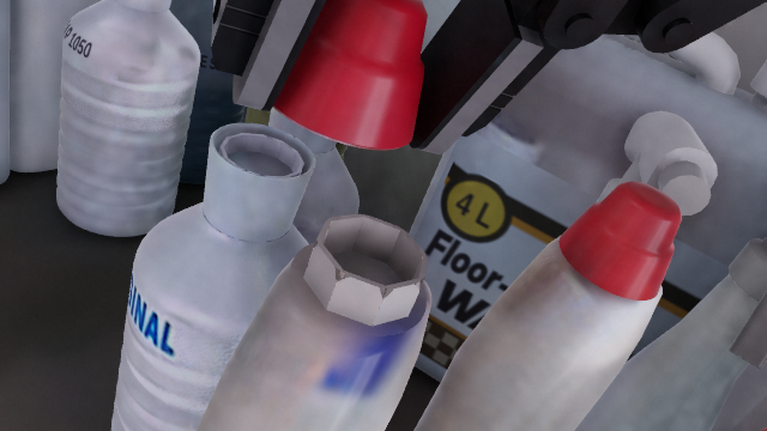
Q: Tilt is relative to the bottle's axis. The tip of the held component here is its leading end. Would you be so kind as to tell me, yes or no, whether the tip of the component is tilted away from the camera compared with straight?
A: No
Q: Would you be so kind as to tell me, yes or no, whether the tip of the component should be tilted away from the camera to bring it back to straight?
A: Yes
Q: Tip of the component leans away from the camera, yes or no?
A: No
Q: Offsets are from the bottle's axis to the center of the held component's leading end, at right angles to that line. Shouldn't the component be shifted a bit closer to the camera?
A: Yes
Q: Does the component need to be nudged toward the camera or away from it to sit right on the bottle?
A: Toward it
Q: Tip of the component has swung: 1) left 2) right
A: 1
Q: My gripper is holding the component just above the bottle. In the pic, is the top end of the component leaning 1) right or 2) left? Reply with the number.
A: 1
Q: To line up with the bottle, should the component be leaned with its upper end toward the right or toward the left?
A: Its upper end should be leaned toward the left.
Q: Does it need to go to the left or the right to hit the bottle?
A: right
